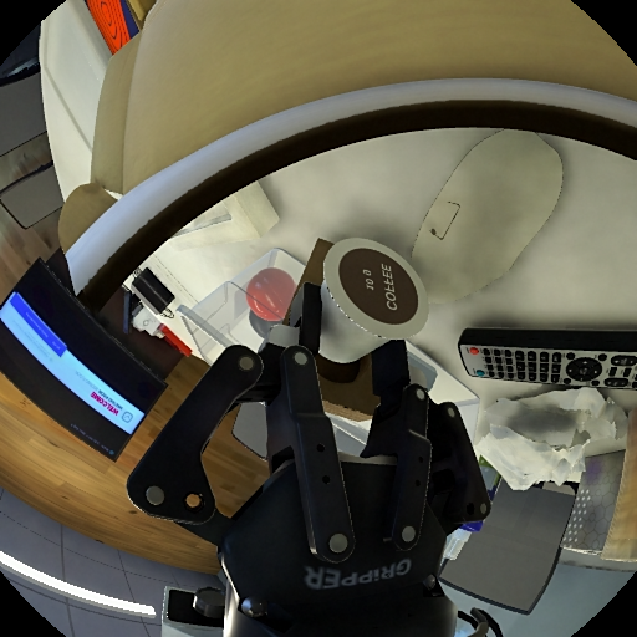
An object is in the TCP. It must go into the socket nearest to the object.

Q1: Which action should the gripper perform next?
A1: Swing the object's tail end 10° to the left and 6° toward the bottom of the picture, pivoting on its leading end. Shift the object 0.0076 m to the right and 0.0025 m toward the bottom of the picture. Then slide it straight in.
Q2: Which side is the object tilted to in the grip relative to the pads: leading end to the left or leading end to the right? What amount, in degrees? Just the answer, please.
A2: Right, 4°
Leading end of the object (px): (337, 331)
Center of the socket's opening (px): (341, 349)
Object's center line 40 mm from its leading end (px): (375, 289)
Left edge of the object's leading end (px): (305, 326)
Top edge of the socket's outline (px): (340, 317)
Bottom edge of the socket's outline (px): (342, 383)
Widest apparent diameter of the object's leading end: 69 px
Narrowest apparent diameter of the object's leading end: 55 px
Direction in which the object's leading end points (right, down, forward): [-0.35, 0.48, 0.81]
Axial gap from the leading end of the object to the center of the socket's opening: 0.0221 m
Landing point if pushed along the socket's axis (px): (328, 344)
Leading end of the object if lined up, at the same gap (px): (351, 336)
